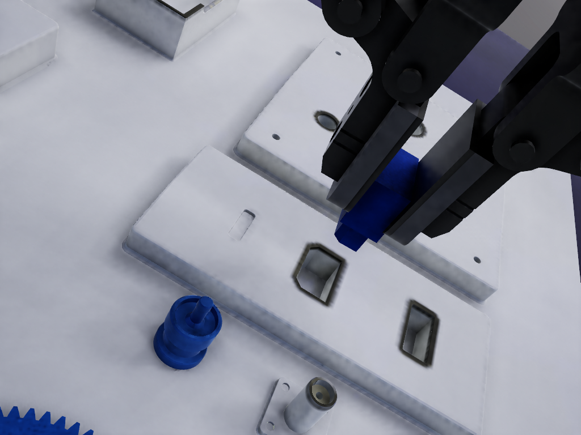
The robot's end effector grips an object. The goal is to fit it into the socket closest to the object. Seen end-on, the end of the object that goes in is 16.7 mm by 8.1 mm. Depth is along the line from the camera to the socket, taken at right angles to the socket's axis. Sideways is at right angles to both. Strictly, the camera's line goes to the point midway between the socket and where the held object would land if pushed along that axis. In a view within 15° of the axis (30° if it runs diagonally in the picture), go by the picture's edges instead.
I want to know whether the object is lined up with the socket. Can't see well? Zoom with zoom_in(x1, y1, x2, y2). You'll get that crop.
zoom_in(170, 100, 420, 350)
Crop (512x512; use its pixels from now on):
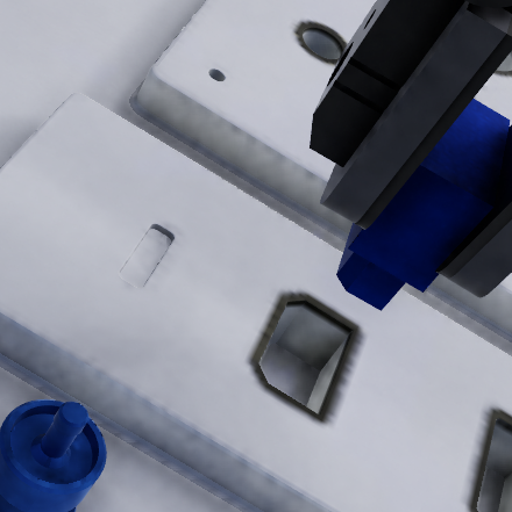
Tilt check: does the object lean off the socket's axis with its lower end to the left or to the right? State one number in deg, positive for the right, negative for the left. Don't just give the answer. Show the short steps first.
Lower end at (367, 261)
20 mm back along its center line: (441, 168)
If it were straight, that would be at (439, 167)
The difference has a component of 1.6 px to the right
At about 7.54 px/mm, that's 1.6 / 7.54 = 0.2 mm
Its upper end leans asin(0.2 / 20) = 1° that way, so its lower end points to the left
Final answer: -1
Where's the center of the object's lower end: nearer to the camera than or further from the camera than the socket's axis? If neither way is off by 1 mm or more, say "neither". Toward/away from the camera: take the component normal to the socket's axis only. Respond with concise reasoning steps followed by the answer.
Lower end at (367, 261), socket at (305, 350)
Gap along the axis ≈ 19.3 mm
Pushed straight in, it lands at (308, 339)
Its miss has a component of 10.8 px further from the camera
Scale that way ≈ 4.43 px/mm
Offset = 10.8 / 4.43 = 2.4 mm
Final answer: further
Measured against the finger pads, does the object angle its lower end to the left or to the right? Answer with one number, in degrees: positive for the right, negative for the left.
+1
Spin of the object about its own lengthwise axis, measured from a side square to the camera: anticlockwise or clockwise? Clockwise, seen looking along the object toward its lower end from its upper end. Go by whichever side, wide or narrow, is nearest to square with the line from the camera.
anticlockwise
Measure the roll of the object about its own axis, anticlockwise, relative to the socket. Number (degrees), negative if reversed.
+4
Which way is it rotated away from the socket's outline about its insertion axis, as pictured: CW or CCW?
CCW
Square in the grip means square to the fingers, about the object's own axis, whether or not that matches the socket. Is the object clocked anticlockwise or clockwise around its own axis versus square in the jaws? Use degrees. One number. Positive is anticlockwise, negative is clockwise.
+1
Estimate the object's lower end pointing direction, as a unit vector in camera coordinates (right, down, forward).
[-0.42, 0.63, 0.65]
